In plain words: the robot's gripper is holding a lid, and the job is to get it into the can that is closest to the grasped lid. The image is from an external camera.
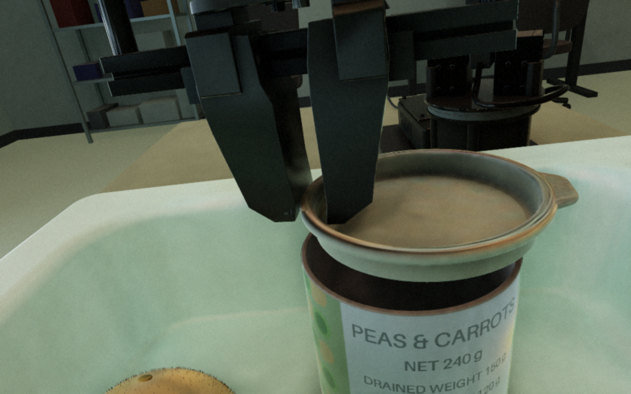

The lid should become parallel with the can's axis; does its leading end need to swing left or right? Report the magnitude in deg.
1.1 deg left

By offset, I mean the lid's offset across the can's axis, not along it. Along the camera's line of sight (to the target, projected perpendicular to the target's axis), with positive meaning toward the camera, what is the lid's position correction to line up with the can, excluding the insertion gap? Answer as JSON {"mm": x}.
{"mm": -3.5}

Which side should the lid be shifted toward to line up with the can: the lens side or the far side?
the far side

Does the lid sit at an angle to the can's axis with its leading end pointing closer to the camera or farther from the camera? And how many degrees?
0.7 deg closer

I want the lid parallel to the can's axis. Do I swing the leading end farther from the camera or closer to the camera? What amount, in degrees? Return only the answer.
0.7 deg farther

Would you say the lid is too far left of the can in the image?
No

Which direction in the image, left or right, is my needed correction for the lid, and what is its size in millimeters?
Left, 4.2 mm

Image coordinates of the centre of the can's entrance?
(405, 242)

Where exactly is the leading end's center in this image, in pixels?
(419, 218)

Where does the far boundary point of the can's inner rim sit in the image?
(405, 198)

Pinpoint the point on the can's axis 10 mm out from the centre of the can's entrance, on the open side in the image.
(404, 212)

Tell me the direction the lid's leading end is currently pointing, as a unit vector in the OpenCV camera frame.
[0.13, 0.90, 0.41]

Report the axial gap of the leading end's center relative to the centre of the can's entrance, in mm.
9.9

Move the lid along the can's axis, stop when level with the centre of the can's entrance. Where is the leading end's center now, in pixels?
(420, 248)

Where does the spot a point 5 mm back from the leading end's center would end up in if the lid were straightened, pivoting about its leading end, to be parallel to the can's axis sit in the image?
(419, 202)
